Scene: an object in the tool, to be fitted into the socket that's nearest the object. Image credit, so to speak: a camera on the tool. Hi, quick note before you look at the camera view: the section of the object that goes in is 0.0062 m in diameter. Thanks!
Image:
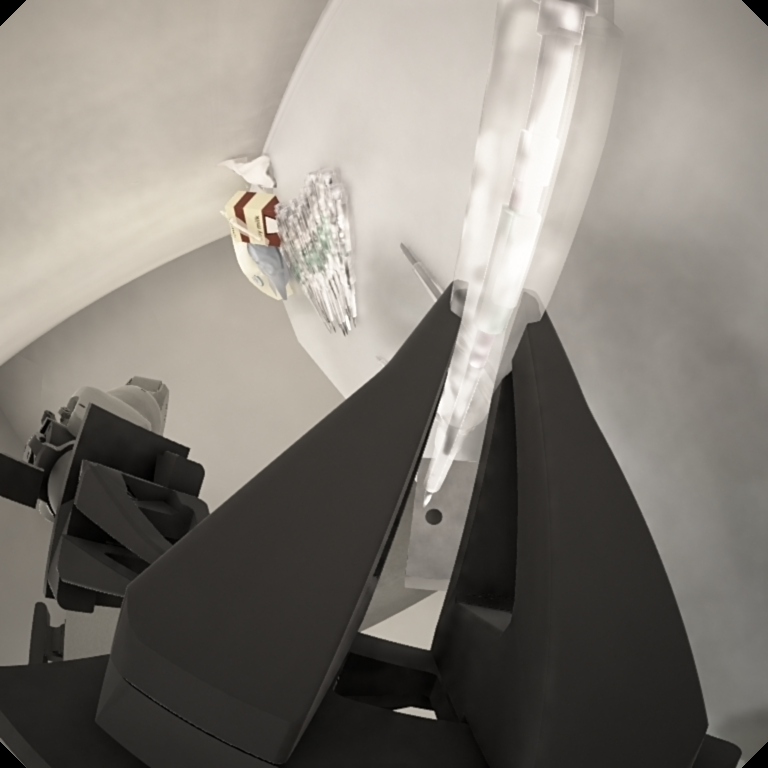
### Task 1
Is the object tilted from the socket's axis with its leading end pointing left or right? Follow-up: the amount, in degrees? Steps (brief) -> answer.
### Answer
Leading end at (425, 502)
50 mm back along its center line: (451, 432)
If it were straight, that would be at (434, 442)
The difference has a component of 15.6 px right
At about 3.82 px/mm, that's 15.6 / 3.82 = 4.1 mm
Its rear end leans asin(4.1 / 50) = 5° that way, so its leading end points left
Answer: Left, 5°
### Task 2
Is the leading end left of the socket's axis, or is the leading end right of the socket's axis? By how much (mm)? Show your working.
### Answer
Leading end at (425, 502), socket at (433, 516)
Gap along the axis ≈ 15.2 mm
Pushed straight in, it lands at (423, 513)
Its miss has a component of 11.1 px left
Scale that way ≈ 2.39 px/mm
Offset = 11.1 / 2.39 = 4.6 mm
Answer: Left, 4.6 mm
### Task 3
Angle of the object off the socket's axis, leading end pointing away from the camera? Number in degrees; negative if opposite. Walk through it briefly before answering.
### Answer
If it were straight, the object would be seen about 18° from end-on
It's seen about 23° from end-on
Its rear end leans 23 - 18 = 5° away from the camera, so its leading end points toward the camera
Answer: -5
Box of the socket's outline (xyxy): [425, 508, 442, 525]
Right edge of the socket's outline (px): (442, 518)
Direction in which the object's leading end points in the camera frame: [-0.05, 0.64, 0.76]
